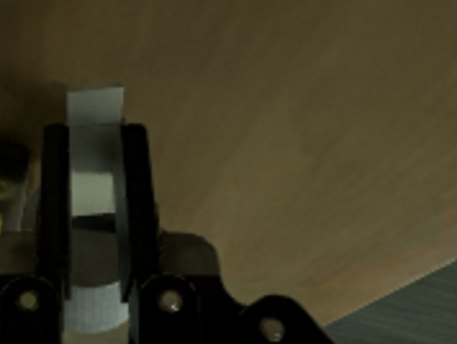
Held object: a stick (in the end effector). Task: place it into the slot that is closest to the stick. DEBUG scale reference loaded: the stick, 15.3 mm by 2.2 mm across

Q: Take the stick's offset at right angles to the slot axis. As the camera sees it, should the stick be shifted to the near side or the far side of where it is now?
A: the near side
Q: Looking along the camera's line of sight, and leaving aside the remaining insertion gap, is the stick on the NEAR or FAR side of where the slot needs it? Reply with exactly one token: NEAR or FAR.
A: FAR
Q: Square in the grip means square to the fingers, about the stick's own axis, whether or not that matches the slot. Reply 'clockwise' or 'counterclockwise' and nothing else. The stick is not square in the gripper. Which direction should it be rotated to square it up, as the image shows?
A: clockwise
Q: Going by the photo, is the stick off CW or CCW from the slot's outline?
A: It's off 14.1° CCW.
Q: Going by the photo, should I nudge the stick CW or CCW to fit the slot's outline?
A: Nudge it 14.1° CW.
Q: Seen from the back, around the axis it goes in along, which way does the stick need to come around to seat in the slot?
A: Clockwise
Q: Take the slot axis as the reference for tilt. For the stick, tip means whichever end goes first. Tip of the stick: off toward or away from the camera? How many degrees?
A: Away, 1.6°
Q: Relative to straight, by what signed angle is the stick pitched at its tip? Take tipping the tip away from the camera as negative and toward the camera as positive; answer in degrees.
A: -1.6°
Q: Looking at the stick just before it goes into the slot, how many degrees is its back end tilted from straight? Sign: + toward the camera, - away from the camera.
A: +1.6°
